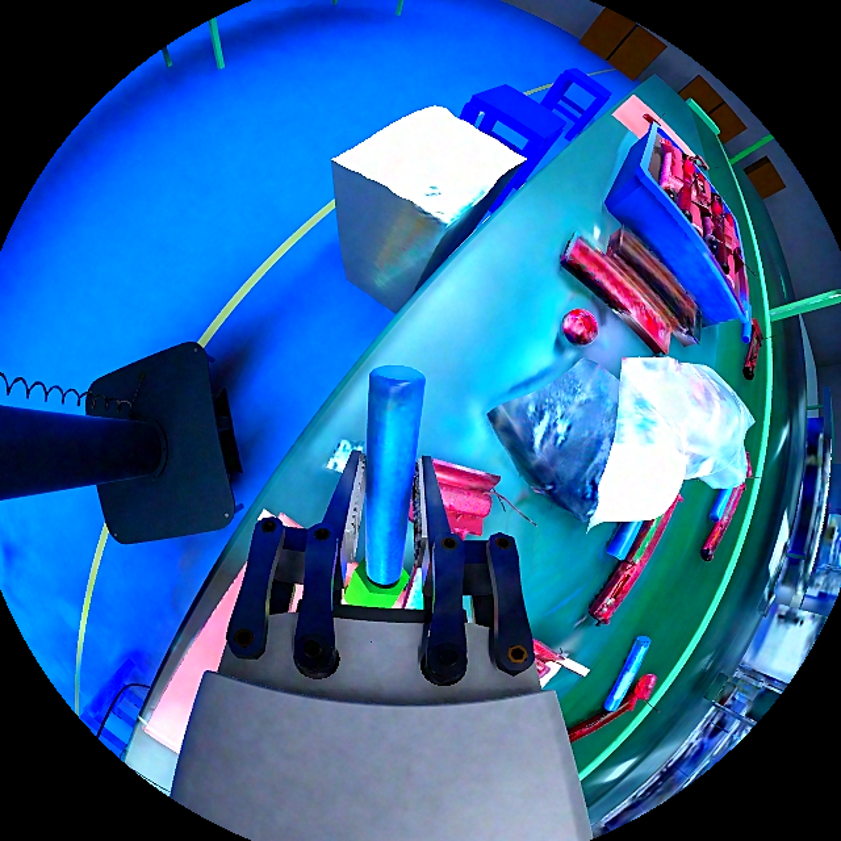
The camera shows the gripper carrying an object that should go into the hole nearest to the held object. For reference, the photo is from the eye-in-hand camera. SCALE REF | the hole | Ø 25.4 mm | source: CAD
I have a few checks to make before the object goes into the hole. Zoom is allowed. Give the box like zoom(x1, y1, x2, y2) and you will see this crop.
zoom(310, 450, 470, 610)
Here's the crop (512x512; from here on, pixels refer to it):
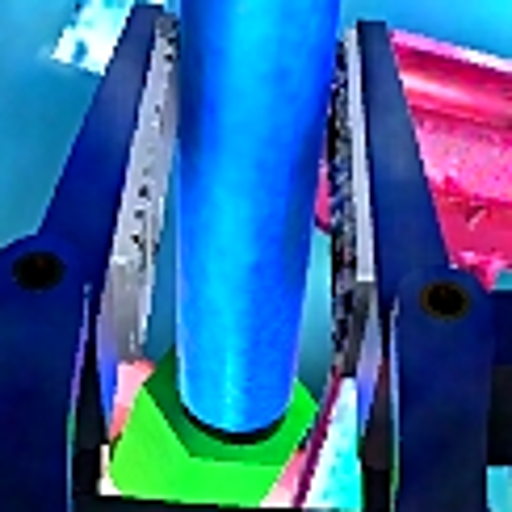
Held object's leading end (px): (236, 389)
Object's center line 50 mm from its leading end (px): (244, 236)
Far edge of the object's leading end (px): (254, 350)
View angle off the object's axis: 35°
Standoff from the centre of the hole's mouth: 3.7 mm
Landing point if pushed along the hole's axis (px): (231, 398)
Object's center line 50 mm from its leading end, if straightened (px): (309, 241)
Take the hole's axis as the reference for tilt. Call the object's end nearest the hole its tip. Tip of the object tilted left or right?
Right
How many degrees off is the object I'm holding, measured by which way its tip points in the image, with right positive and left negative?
13°
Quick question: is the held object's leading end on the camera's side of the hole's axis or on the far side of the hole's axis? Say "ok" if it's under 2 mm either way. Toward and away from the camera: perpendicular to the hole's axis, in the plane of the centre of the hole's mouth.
ok
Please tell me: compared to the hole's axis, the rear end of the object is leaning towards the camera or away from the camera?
Towards
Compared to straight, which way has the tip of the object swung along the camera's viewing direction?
Away from the camera
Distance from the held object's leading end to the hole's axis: 0.4 mm
